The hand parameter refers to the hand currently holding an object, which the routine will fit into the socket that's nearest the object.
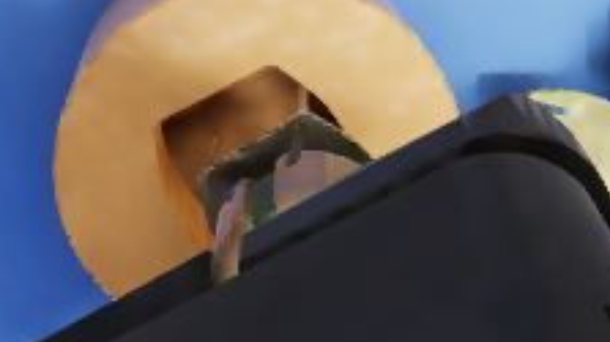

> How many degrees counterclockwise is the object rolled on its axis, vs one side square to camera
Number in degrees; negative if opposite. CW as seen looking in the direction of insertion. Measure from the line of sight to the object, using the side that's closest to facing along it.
32
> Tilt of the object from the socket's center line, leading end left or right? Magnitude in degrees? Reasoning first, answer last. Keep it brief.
Leading end at (308, 183)
10 mm back along its center line: (309, 214)
If it were straight, that would be at (316, 211)
The difference has a component of 7.3 px left
At about 6.65 px/mm, that's 7.3 / 6.65 = 1.1 mm
Its rear end leans asin(1.1 / 10) = 6° that way, so its leading end points right
Answer: Right, 6 degrees
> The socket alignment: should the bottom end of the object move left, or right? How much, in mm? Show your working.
Leading end at (308, 183), socket at (264, 183)
Gap along the axis ≈ 1.4 mm
Pushed straight in, it lands at (307, 180)
Its miss has a component of 43.0 px right
Scale that way ≈ 6.23 px/mm
Offset = 43.0 / 6.23 = 6.9 mm
Answer: Left, 6.9 mm
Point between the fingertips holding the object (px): (312, 243)
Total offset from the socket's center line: 7.0 mm
